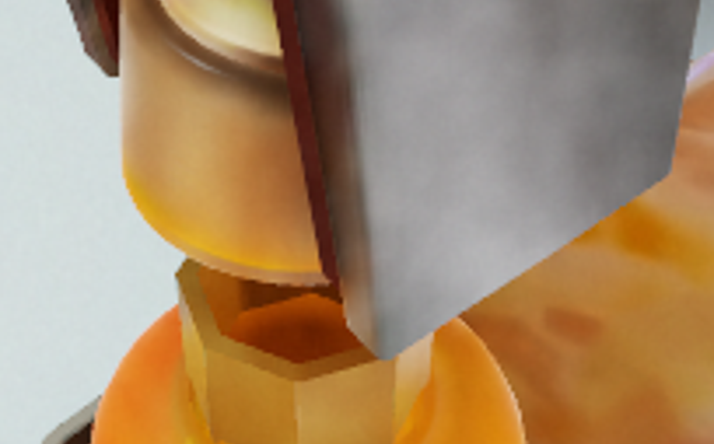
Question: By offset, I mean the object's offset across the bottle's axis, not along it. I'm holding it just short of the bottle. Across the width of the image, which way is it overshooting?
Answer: To the left.
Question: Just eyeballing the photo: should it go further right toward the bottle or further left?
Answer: It should go further right.
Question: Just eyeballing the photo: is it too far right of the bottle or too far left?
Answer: It's too far left.
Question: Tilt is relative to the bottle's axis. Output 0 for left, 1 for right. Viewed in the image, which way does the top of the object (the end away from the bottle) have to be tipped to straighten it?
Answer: 0
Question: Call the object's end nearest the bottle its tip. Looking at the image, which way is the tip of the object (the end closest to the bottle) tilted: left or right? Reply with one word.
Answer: left
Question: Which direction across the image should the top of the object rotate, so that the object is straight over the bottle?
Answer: Left
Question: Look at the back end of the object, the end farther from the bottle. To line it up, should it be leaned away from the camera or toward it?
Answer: Toward it
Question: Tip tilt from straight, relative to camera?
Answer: 2° toward the camera.
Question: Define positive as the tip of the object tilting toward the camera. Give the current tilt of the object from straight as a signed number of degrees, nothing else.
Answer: 2
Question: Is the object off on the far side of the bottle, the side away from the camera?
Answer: Yes
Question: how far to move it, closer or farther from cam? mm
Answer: closer, 3.9 mm
